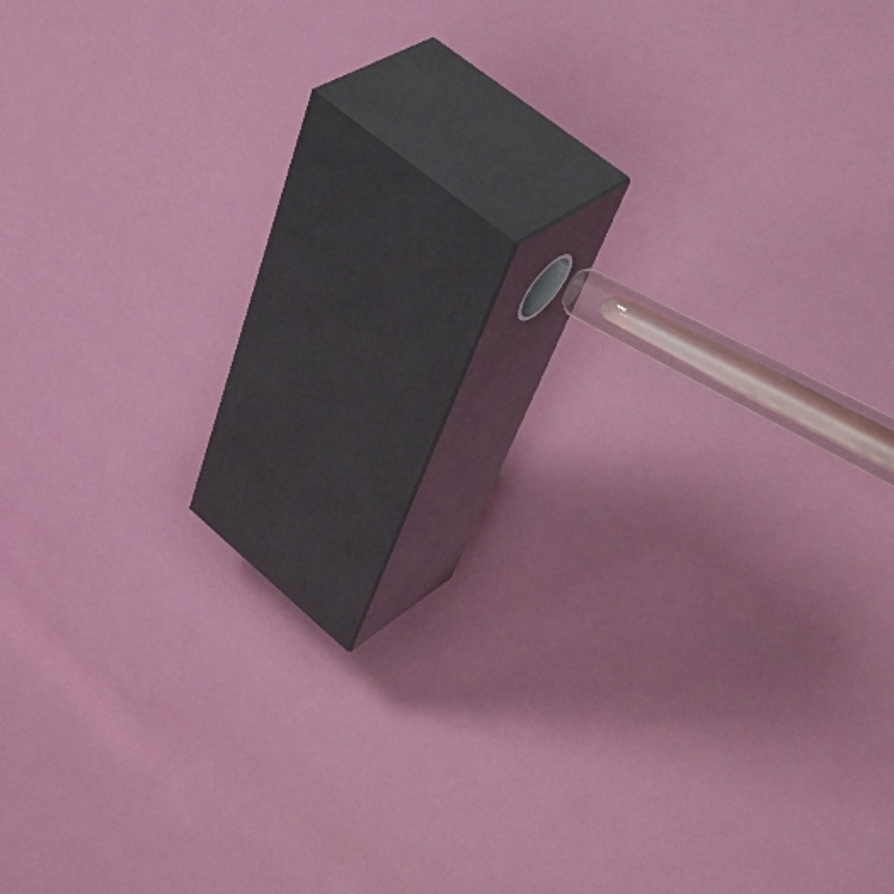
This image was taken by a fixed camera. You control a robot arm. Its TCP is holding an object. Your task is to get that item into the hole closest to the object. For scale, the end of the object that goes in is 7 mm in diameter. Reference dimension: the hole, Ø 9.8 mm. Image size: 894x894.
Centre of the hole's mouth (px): [545, 287]
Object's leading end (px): [573, 288]
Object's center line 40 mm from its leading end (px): [846, 427]
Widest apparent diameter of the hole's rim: 72 px
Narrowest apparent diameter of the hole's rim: 22 px

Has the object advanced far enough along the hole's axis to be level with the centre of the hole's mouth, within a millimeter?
No
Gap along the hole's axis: 5.3 mm
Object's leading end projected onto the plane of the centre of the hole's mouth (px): [543, 265]
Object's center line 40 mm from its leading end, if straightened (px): [818, 472]
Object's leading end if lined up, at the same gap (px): [574, 310]

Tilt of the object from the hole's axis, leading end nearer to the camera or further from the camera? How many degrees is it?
Further, 2°

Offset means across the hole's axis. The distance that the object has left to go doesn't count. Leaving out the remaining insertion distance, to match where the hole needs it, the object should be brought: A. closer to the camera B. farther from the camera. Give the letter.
B

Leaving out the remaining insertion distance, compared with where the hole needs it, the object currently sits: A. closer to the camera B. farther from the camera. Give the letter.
A

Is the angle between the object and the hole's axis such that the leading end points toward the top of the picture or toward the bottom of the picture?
Down

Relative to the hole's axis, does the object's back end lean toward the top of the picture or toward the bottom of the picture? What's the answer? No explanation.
Up
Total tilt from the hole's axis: 10°
